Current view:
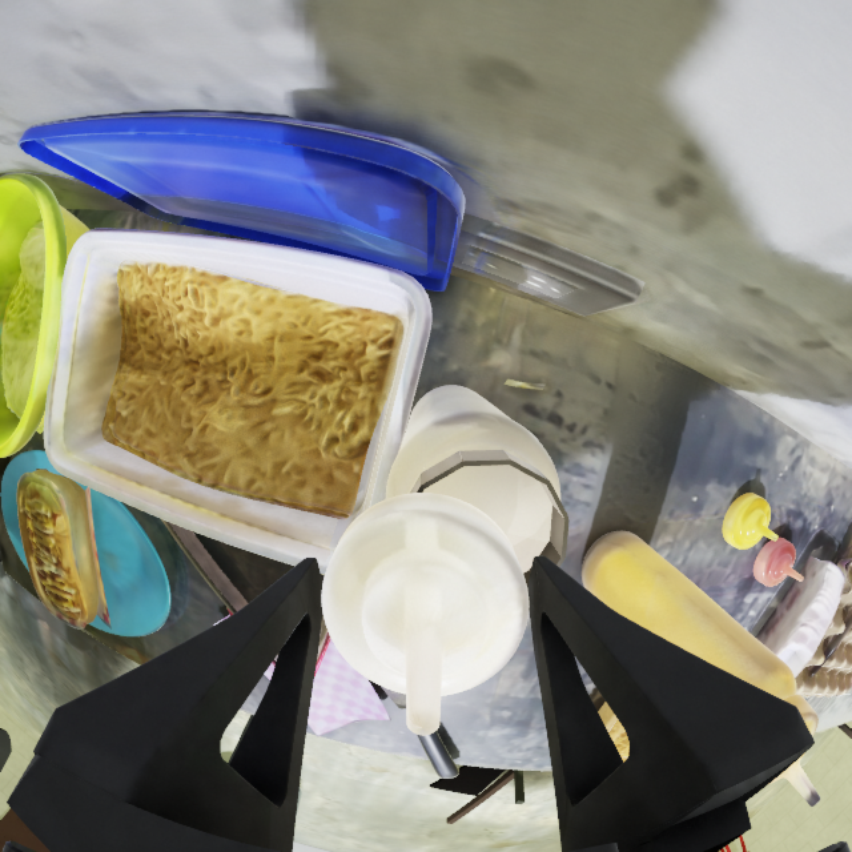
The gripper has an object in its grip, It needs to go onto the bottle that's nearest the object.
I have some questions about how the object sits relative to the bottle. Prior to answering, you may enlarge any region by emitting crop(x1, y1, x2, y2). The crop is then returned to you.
crop(220, 350, 640, 770)
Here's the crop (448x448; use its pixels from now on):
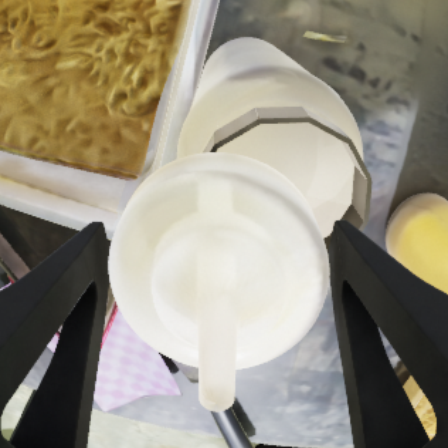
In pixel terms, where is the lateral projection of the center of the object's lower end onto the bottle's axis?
x=285, y=214
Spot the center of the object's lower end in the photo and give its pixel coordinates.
x=219, y=253
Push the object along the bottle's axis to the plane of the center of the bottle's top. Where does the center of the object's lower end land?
x=219, y=244
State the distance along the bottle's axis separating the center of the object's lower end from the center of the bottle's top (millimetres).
4.7 mm
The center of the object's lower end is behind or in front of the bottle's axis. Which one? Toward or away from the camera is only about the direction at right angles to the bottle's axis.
behind
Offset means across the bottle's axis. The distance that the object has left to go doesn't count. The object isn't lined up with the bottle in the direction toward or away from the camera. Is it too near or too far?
Too far
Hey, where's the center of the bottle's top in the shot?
x=283, y=206
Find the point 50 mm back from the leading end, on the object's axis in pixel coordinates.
x=216, y=386
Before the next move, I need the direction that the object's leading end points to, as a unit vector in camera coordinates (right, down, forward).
[0.01, -0.10, 0.99]
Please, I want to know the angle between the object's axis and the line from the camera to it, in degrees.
28°
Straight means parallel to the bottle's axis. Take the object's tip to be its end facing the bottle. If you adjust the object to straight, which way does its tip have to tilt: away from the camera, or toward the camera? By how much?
Toward the camera, 3 degrees
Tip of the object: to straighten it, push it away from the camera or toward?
Toward
